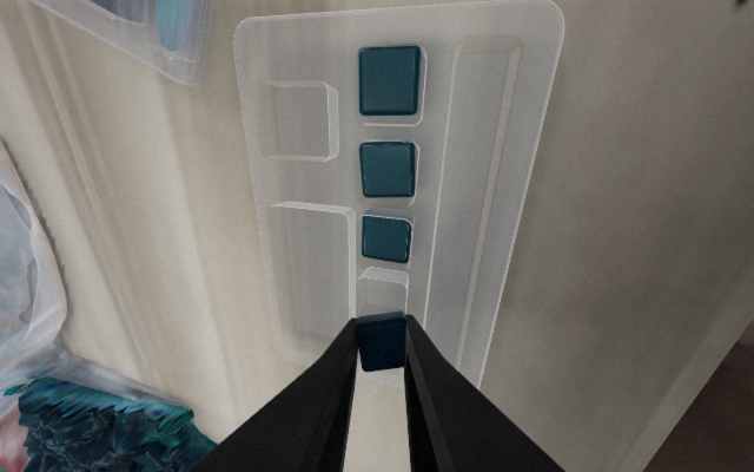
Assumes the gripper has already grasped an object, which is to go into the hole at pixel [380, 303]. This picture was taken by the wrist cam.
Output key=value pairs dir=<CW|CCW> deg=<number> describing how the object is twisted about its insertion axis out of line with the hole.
dir=CCW deg=12.4
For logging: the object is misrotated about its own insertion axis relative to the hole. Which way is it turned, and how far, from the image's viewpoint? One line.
counterclockwise 12.4 degrees
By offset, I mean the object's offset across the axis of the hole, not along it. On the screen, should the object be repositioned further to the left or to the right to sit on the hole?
It should be repositioned further to the left.
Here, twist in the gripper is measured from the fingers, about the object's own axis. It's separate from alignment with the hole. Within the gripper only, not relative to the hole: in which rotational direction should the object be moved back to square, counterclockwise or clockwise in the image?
Clockwise
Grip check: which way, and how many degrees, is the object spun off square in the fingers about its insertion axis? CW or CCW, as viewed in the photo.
CCW 10.4°
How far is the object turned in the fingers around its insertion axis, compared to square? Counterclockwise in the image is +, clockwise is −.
10.4°
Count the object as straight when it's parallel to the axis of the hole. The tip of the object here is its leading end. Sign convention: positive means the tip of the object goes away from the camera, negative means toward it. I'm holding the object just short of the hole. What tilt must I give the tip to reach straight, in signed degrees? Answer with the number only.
-17.0
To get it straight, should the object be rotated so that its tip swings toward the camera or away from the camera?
Toward the camera
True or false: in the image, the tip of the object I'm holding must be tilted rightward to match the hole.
True
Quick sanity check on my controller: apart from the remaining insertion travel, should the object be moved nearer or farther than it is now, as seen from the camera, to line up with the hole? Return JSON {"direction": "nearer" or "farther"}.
{"direction": "nearer"}
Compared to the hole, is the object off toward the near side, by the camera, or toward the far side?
Toward the far side, 8.3 mm.
